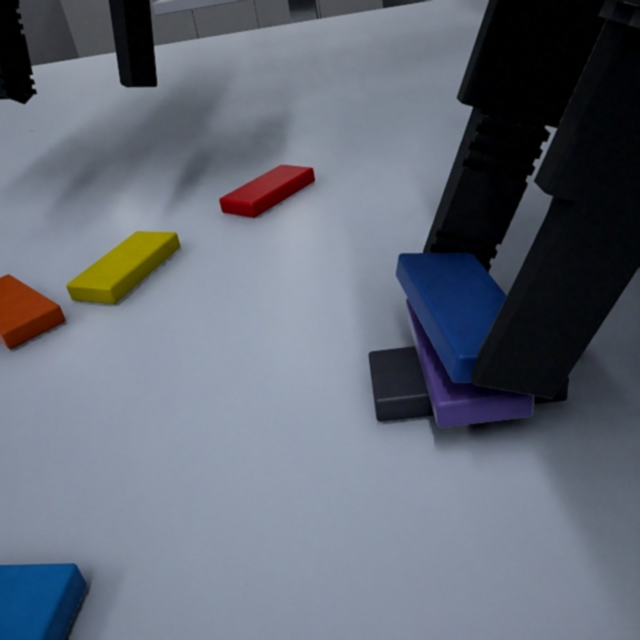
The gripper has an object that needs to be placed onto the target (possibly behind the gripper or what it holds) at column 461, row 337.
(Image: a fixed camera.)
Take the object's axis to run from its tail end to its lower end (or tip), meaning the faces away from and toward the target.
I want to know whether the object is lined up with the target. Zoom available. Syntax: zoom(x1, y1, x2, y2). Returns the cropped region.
zoom(360, 250, 570, 460)
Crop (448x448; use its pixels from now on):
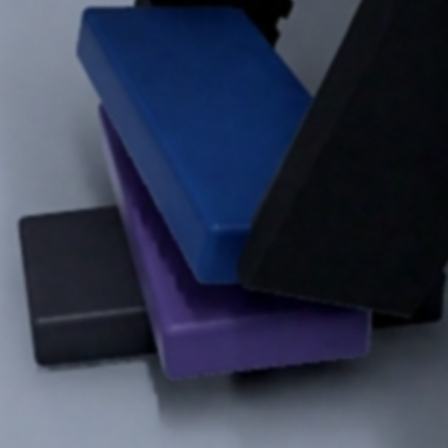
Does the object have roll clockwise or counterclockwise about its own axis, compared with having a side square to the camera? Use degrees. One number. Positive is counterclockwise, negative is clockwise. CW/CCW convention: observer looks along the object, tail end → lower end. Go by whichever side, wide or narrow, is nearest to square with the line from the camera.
27.3
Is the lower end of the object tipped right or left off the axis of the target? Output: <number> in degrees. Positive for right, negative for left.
-12.5
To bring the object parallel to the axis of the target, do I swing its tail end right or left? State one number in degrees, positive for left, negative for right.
12.5
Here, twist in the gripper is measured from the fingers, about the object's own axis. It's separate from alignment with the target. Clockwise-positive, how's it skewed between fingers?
-7.3°
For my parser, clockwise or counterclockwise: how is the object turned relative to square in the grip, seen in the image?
counterclockwise
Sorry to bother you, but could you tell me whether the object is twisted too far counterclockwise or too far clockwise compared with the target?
Counterclockwise
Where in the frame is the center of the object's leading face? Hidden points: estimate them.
(215, 154)
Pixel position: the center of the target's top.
(217, 187)
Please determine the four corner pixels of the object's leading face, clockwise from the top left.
(72, 55), (230, 53), (396, 279), (196, 288)
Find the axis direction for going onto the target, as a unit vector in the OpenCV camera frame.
[0.14, 0.83, 0.53]
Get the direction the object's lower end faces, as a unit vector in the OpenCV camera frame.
[-0.08, 0.84, 0.54]
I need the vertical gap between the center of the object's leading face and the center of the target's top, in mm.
4.2 mm
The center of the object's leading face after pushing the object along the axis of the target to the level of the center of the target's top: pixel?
(216, 187)
